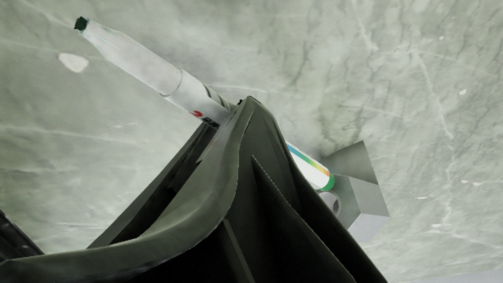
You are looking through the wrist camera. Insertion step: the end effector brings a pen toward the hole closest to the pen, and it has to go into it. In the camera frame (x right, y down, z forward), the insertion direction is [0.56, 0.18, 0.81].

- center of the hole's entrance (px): (325, 205)
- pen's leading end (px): (326, 182)
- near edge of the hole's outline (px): (338, 208)
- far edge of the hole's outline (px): (313, 203)
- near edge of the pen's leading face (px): (334, 183)
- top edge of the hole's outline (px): (328, 191)
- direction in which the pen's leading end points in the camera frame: [0.58, 0.36, 0.73]
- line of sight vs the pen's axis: 32°
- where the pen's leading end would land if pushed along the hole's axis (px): (328, 182)
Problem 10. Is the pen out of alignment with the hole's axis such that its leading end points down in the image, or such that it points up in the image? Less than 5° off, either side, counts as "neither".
down
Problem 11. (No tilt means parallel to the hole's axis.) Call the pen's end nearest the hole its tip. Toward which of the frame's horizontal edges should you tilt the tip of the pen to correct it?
Toward the top edge
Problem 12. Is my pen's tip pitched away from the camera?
No.
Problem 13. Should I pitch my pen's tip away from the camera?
Yes.
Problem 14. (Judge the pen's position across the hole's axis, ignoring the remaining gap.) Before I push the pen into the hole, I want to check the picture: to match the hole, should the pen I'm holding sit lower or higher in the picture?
lower
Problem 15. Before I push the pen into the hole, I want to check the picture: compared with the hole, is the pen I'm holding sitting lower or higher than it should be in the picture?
higher
